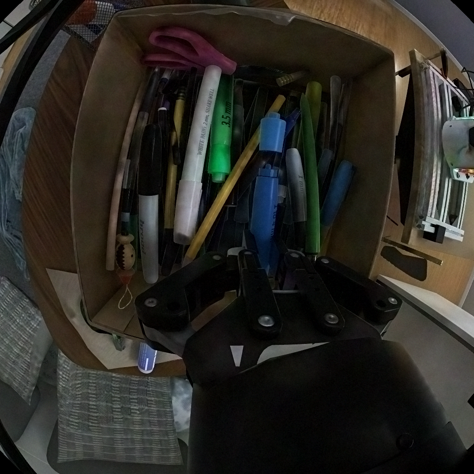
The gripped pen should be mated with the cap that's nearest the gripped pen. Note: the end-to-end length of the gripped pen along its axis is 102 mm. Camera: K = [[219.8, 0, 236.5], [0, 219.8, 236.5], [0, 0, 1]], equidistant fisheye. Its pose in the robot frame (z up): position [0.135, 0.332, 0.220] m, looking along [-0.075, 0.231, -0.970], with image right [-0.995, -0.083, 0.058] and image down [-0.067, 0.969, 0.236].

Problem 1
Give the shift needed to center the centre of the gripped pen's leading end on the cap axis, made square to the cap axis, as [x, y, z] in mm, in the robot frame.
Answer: [0.1, 0.2, 1.6]
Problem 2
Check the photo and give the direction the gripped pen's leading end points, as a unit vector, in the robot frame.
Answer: [0.02, -1.00, 0.09]
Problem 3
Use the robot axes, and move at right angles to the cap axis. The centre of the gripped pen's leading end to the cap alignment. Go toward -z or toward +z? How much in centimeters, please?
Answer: Hard to tell from this view: somewhere between 1.10 cm -z and 0.40 cm +z. I'd look again from closer, or from another side.
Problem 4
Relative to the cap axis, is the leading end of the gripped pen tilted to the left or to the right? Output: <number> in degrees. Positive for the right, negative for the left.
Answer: -1
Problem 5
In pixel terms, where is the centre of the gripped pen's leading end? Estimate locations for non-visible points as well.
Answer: (268, 163)
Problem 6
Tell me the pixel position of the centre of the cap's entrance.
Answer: (270, 151)
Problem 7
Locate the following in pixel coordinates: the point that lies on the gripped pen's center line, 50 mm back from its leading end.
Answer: (262, 231)
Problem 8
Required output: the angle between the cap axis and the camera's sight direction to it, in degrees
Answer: 86°
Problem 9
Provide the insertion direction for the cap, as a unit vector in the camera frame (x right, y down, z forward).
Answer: [0.09, -0.94, -0.33]
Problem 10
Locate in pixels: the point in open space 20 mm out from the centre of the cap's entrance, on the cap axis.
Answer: (267, 179)
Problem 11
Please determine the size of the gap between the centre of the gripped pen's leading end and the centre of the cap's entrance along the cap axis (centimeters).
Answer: 0.90 cm
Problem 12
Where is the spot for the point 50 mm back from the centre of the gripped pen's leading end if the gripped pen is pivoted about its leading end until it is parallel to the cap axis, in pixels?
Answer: (260, 230)
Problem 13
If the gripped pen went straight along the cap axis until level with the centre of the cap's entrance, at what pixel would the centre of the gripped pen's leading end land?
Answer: (270, 151)
